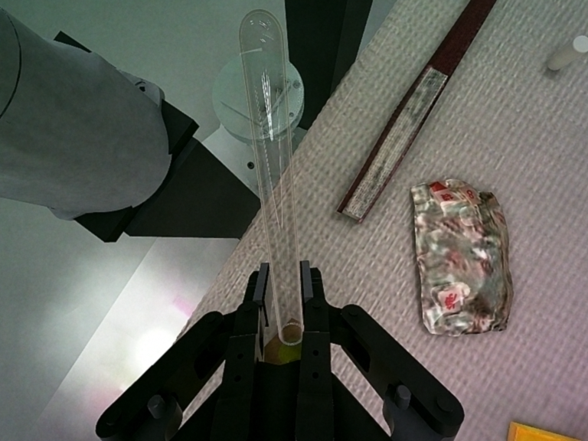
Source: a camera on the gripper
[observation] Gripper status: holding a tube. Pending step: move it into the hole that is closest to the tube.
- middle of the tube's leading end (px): (291, 333)
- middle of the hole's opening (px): (294, 352)
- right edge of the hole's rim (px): (307, 350)
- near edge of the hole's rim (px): (296, 364)
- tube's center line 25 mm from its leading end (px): (289, 310)
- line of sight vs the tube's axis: 39 deg
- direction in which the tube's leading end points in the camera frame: [0.07, 0.89, 0.45]
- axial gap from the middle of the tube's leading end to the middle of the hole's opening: 17.9 mm
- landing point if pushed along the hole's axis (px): (293, 350)
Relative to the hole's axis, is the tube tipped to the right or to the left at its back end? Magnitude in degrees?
0 deg
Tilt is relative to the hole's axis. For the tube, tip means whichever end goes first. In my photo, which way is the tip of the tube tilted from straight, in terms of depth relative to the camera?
Away from the camera
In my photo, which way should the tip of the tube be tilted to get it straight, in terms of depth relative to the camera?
Toward the camera
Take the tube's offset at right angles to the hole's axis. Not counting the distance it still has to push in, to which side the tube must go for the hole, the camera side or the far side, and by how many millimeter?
To the camera side, 1.9 mm.
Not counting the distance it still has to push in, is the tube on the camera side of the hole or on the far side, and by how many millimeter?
On the far side, 1.9 mm.
